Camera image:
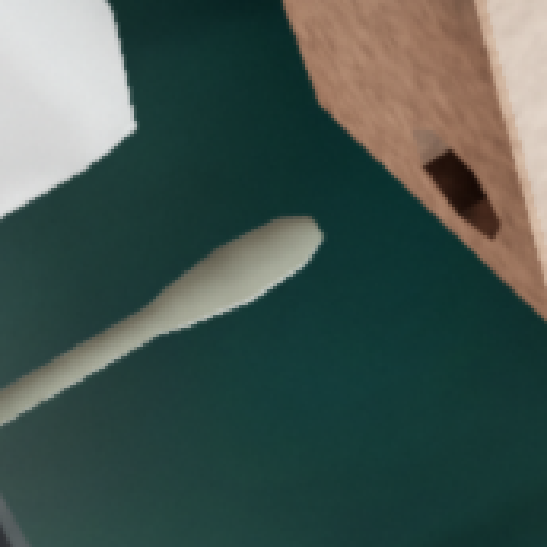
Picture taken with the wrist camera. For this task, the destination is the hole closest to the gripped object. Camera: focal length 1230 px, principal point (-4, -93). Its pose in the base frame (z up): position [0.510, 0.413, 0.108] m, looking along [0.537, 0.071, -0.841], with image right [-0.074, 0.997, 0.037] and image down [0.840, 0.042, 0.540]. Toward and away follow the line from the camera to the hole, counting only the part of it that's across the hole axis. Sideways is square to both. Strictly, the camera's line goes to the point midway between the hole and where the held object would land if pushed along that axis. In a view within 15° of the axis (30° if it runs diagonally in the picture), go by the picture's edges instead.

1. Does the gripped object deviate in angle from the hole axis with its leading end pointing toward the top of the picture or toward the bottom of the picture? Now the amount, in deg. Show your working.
Leading end at (315, 227)
20 mm back along its center line: (85, 358)
If it were straight, that would be at (91, 368)
The difference has a component of 11.1 px toward the top of the picture
At about 14.26 px/mm, that's 11.1 / 14.26 = 0.8 mm
Its tail end leans asin(0.8 / 20) = 2° that way, so its leading end points toward the bottom of the picture
Answer: Down, 2 degrees
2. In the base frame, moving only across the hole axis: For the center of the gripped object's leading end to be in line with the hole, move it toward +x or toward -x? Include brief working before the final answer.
Move toward the bottom of the picture ≈ 2.6 mm, along [0.44, 0.51, 0.74]
Move further from the camera ≈ 2.6 mm, along [0.79, 0.17, -0.59]
x: 2.6 × 0.44 + 2.6 × 0.79 = 3.2 mm
Answer: +x
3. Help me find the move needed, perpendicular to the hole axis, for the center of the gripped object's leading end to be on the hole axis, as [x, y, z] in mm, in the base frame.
[3.2, 1.8, 0.4]
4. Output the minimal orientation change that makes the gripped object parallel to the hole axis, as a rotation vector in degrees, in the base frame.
[-2, -1, 1]
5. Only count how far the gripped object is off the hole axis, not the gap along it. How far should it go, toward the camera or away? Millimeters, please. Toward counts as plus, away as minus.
-2.6 mm
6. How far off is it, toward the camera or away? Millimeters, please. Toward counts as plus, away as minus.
+2.6 mm
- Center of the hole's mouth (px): (455, 182)
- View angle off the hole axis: 73 degrees
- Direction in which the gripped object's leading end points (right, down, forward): [0.88, -0.47, 0.08]
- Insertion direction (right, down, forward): [0.86, -0.50, 0.11]
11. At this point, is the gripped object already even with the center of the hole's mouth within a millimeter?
No
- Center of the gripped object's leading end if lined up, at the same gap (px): (331, 261)
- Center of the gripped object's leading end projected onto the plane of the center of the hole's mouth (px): (442, 147)
